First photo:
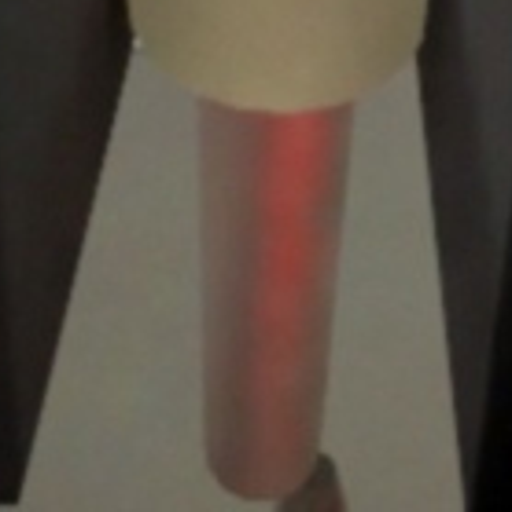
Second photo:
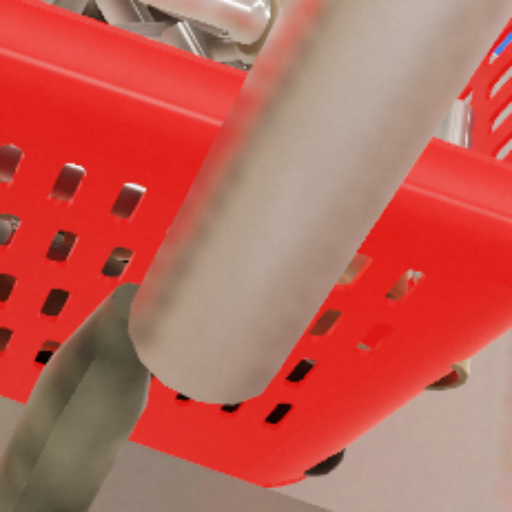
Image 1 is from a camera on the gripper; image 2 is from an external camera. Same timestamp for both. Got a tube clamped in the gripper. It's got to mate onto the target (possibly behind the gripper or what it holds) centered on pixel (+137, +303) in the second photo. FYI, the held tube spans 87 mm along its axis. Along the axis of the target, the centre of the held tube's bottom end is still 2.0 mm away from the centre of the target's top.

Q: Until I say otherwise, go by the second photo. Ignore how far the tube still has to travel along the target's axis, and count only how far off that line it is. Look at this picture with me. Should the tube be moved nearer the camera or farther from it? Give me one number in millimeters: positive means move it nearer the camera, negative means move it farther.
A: -1.7 mm
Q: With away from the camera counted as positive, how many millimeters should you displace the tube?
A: 1.7 mm
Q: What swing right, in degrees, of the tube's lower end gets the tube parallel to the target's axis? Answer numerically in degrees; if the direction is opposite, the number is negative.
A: 0
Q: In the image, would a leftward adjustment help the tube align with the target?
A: Yes
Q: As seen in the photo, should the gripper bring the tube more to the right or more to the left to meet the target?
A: It should bring it more to the left.
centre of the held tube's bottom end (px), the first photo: (262, 442)
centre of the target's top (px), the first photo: (316, 470)
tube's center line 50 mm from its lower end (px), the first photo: (275, 137)
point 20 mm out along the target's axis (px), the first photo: (327, 368)
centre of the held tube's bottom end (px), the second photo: (204, 339)
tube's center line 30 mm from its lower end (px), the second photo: (366, 62)
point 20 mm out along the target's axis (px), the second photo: (224, 130)
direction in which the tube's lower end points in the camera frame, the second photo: [-0.44, 0.51, 0.74]
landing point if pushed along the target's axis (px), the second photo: (196, 353)
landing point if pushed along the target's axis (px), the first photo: (262, 451)
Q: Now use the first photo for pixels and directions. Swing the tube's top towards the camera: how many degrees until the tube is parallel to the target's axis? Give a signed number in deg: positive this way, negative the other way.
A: -1
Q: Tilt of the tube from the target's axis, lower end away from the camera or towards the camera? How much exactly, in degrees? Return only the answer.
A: away, 1°
